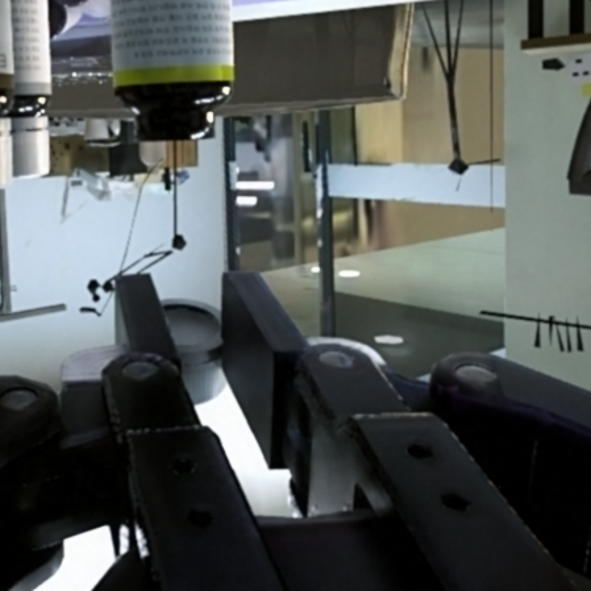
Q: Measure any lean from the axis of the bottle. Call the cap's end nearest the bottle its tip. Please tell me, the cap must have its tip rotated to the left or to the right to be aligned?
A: To the left.
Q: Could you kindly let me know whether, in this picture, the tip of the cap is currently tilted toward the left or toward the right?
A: The tip is tilted toward the right.
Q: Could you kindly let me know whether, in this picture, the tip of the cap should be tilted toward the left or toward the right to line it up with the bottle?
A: The tip should be tilted toward the left.
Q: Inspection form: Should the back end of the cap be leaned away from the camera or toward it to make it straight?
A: The back end should be leaned 17.1° toward the camera.
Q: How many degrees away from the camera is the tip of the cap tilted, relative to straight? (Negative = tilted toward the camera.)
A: -17.1°
